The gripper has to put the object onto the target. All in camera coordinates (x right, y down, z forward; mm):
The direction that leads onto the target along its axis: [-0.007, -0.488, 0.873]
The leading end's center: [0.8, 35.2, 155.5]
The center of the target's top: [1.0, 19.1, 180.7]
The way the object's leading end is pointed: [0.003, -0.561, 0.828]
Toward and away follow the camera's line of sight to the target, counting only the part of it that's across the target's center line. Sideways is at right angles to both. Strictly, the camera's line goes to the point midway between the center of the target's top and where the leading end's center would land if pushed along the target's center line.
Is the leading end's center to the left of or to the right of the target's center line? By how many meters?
left, 0.0004 m
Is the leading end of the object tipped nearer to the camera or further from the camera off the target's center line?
nearer
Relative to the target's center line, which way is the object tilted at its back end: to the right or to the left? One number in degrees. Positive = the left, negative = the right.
1
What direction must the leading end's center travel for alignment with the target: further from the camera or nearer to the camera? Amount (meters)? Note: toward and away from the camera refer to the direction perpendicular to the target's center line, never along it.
nearer, 0.0017 m
